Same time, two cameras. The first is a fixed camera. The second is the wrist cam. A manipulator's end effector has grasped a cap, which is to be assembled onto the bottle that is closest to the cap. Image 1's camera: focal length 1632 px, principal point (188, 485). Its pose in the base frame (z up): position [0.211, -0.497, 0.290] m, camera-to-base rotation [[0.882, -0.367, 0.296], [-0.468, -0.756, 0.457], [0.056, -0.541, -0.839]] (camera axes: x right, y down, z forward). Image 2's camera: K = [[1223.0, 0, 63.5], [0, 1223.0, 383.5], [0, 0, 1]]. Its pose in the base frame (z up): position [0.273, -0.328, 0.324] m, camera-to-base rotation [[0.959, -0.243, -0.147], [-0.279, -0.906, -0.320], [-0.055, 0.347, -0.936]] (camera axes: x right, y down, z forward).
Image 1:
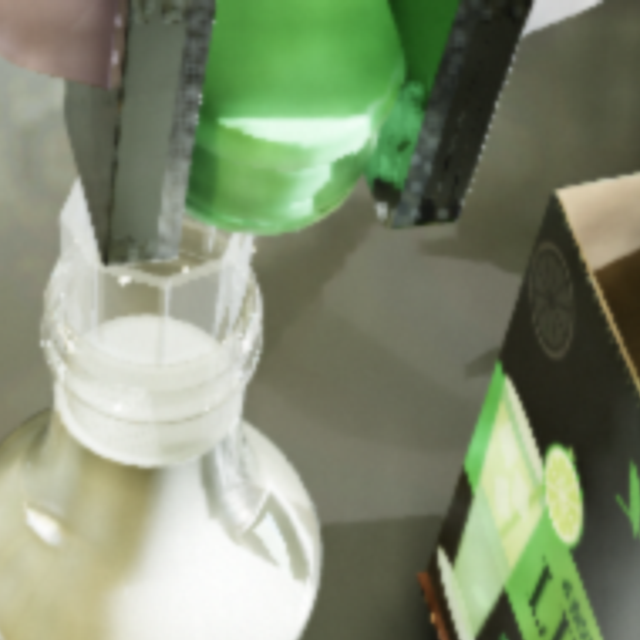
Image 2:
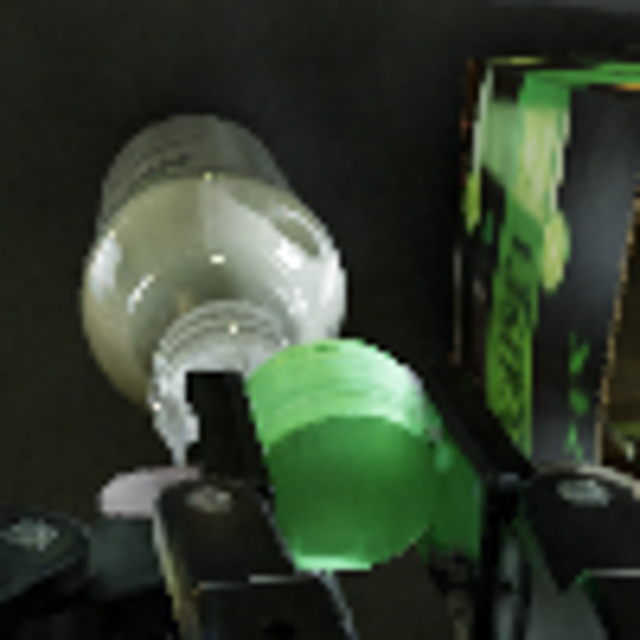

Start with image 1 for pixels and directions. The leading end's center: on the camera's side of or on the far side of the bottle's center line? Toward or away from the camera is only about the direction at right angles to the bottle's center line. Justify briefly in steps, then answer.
Image 1: leading end at (248, 130), bottle at (158, 212)
Image 2: leading end at (321, 417), bottle at (238, 440)
Let g be the gap along the axis, d the offset away from image 1's camera, and s the offset to the right in image 1
s ≈ 8.5 mm
In image 1 it looks 9.0 mm out along the axis: 0.67 g + 0.74 d - 0.03 s = 9.0
In image 2 it looks -0.9 mm out along the axis: 0.4 g - 0.8 d + 0.45 s = -0.9
Solving: g = 4.7 mm, d = 8.3 mm
Answer: far side
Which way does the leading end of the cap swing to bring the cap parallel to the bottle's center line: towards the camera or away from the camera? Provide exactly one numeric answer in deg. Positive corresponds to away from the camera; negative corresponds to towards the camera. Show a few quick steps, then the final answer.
Leading end at (248, 130)
10 mm back along its center line: (266, 74)
If it were straight, that would be at (257, 57)
The difference has a component of 14.1 px towards the camera
At about 7.08 px/mm, that's 14.1 / 7.08 = 2.0 mm
Its back end leans asin(2.0 / 10) = 12° that way, so its leading end points away from the camera
Answer: -12
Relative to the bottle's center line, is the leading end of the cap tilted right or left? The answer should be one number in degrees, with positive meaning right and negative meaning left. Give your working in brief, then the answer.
Leading end at (248, 130)
10 mm back along its center line: (266, 74)
If it were straight, that would be at (257, 57)
The difference has a component of 9.9 px right
At about 10.15 px/mm, that's 9.9 / 10.15 = 1.0 mm
Its back end leans asin(1.0 / 10) = 6° that way, so its leading end points left
Answer: -6
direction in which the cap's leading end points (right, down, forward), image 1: [-0.14, 0.35, 0.93]
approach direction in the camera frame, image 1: [-0.06, 0.54, 0.84]
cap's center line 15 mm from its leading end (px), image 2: (340, 485)
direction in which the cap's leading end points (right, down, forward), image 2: [0.01, -0.54, 0.84]
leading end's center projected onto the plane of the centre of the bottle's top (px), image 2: (316, 404)
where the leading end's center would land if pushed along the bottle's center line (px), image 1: (244, 162)
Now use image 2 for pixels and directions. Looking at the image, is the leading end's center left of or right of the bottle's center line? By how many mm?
right, 11.6 mm
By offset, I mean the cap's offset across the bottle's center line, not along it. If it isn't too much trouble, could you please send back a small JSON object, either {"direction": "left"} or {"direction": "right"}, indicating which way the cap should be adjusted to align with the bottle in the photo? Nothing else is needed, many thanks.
{"direction": "left"}
